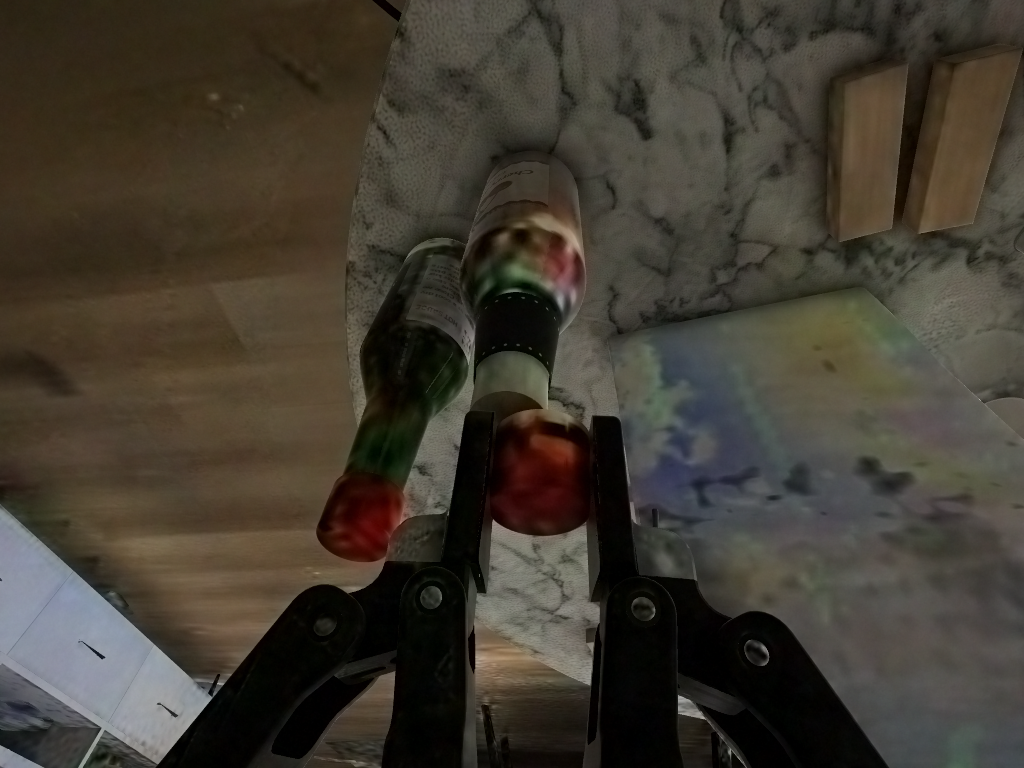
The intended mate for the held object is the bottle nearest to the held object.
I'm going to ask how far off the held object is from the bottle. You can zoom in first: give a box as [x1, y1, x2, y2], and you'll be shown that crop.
[390, 330, 620, 560]
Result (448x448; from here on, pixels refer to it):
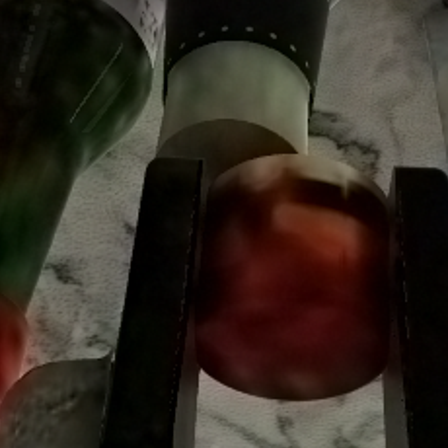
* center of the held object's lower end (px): (295, 217)
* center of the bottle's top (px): (229, 179)
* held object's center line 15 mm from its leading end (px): (291, 315)
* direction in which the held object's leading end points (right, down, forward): [0.08, -0.70, 0.71]
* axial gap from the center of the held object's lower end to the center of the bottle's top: 7.9 mm
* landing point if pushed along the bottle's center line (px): (296, 176)
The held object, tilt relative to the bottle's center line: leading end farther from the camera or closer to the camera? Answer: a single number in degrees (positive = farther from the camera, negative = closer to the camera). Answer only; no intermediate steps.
-6
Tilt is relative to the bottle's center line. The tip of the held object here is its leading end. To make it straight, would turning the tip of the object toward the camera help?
No
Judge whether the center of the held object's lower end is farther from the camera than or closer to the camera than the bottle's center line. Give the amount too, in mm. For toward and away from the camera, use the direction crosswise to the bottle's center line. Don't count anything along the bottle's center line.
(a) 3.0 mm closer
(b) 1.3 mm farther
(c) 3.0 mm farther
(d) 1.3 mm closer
d
